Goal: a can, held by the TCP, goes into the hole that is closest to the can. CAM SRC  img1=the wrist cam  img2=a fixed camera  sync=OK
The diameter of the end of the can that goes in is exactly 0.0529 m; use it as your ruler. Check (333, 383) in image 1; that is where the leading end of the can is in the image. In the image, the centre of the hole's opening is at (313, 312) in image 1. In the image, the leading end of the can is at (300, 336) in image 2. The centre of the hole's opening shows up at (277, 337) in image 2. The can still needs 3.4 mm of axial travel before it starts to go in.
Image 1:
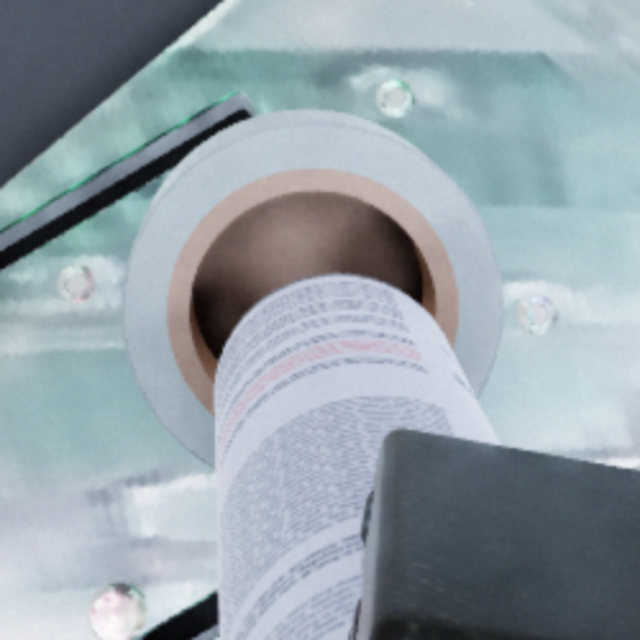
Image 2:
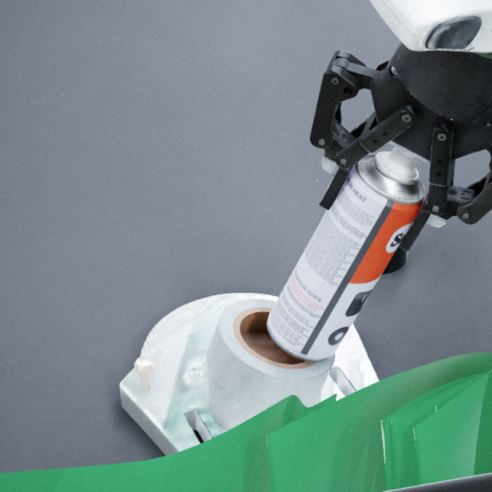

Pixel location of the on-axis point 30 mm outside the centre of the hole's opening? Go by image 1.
(322, 351)
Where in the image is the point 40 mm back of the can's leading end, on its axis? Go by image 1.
(355, 469)
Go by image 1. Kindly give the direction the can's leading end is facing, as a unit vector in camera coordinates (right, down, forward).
[-0.04, -0.24, 0.97]
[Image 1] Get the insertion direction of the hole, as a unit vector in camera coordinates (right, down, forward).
[-0.02, -0.14, 0.99]
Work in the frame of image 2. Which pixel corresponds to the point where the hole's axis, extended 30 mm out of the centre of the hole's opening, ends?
(291, 304)
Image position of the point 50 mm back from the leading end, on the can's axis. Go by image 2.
(331, 283)
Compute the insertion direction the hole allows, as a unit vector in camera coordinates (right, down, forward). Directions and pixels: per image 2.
[-0.30, 0.78, 0.55]
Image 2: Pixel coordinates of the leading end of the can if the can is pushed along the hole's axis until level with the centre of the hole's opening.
(298, 340)
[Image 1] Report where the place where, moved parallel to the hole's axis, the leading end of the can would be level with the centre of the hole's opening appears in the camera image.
(332, 378)
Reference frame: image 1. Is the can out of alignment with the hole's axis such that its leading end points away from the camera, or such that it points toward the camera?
Toward
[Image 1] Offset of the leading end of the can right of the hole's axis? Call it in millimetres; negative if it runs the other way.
+0.6
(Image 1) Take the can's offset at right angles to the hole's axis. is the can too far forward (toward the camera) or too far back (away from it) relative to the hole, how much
too far back, 15.7 mm
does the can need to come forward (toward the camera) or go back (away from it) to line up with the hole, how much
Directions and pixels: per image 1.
forward, 15.7 mm
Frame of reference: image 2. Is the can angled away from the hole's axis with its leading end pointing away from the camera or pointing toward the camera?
Toward
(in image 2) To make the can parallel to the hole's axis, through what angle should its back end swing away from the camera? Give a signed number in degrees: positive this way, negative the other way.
-2
